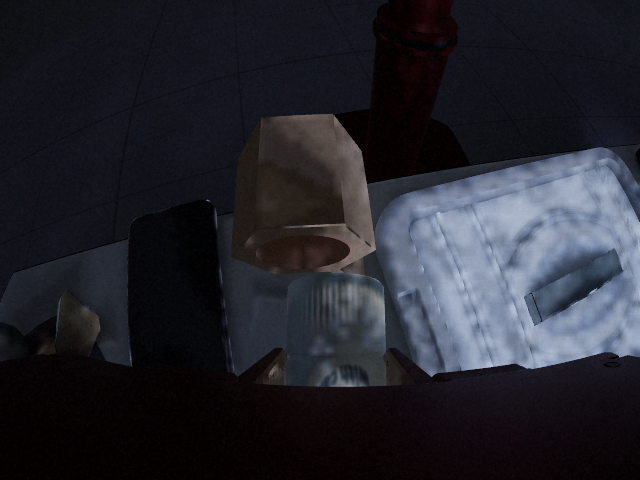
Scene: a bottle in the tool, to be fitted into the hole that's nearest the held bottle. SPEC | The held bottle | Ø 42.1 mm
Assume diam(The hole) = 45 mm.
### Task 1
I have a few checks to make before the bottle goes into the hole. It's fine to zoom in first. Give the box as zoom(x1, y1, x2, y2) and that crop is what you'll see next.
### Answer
zoom(200, 190, 460, 450)
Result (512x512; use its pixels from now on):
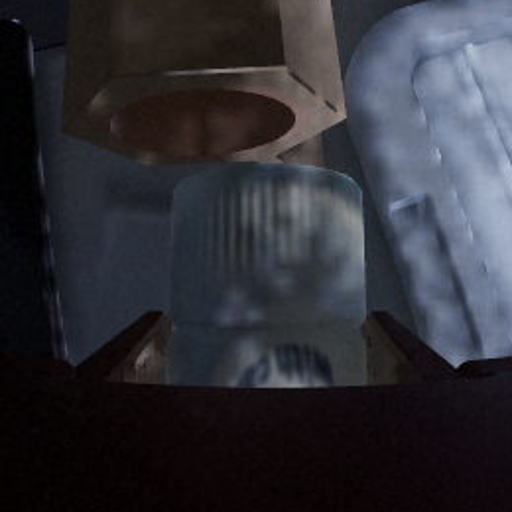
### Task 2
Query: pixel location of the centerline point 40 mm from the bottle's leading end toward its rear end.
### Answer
(266, 367)
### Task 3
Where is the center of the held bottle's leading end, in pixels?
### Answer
(267, 187)
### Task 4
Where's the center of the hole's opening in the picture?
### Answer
(203, 126)
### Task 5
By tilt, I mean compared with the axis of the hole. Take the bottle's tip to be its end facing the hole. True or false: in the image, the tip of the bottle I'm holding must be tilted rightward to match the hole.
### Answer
False
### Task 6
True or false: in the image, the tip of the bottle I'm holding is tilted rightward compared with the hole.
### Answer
True
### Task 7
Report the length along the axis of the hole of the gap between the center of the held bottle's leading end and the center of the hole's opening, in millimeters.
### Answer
17.9 mm
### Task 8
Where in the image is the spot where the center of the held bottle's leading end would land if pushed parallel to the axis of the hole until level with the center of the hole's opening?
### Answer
(261, 114)
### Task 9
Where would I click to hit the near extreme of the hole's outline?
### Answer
(196, 89)
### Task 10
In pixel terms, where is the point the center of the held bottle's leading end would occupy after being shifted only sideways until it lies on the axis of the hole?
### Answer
(205, 198)
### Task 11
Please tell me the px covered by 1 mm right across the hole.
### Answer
4.1
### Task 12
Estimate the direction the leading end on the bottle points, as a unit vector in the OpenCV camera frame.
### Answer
[0.01, -0.92, 0.39]
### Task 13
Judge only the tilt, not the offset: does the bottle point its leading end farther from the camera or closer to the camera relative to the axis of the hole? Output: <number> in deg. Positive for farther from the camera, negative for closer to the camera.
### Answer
0
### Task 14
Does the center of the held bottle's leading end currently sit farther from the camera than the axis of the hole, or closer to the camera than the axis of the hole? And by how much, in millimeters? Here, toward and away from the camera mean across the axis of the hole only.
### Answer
closer, 6.1 mm
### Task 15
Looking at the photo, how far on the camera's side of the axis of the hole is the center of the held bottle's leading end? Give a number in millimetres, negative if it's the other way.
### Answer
6.1
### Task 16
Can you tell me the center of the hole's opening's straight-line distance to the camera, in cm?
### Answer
15.4 cm
